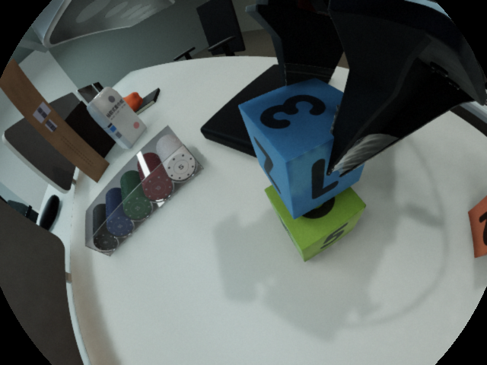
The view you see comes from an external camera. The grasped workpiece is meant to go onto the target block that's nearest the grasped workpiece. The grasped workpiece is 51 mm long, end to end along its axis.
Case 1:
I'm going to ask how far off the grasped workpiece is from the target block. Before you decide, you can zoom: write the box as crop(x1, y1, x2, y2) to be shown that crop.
crop(180, 30, 450, 300)
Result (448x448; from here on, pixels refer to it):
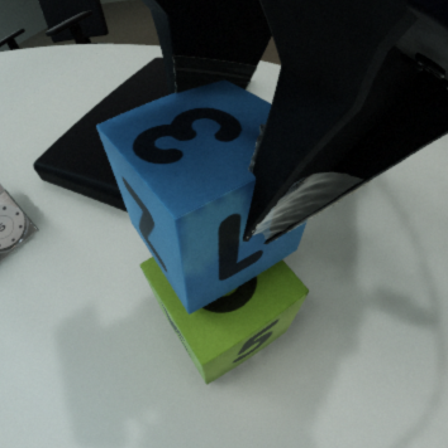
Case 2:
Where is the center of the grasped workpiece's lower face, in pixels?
[211, 235]
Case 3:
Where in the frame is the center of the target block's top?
[222, 277]
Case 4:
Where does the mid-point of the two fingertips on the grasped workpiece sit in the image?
[217, 199]
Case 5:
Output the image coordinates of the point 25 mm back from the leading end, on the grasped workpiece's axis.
[210, 190]
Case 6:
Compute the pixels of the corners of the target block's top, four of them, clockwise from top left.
[137, 263], [232, 206], [311, 290], [201, 367]
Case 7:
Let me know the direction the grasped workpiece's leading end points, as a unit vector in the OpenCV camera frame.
[0.29, 0.56, 0.78]
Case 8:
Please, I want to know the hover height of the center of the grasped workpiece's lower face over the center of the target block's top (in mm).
6
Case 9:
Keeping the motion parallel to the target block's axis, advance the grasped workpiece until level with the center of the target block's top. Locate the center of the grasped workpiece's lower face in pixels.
[212, 244]
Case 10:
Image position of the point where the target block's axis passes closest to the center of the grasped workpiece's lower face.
[221, 269]
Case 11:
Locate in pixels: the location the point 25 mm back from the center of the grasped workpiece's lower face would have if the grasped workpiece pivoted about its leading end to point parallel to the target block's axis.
[206, 191]
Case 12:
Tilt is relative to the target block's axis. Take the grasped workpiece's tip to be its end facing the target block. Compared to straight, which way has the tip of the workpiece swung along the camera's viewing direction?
Toward the camera
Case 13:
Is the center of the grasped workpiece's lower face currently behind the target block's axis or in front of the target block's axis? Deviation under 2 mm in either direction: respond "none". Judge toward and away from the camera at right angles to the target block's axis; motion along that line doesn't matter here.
behind
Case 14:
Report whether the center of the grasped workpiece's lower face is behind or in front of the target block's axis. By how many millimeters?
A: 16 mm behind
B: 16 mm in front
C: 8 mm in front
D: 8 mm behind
A
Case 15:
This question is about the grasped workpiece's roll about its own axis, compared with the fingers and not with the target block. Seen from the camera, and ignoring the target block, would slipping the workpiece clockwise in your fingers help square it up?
Yes
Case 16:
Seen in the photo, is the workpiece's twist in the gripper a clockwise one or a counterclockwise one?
It's a counterclockwise twist.
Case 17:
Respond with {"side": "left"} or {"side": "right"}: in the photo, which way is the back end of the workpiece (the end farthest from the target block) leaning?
{"side": "right"}
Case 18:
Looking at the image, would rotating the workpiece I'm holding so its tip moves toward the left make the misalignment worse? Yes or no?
Yes
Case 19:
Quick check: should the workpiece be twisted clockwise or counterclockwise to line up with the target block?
counterclockwise
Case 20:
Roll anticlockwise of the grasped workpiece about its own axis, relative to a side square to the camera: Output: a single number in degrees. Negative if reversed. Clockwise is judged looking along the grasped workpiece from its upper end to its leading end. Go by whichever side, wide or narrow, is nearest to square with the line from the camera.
33
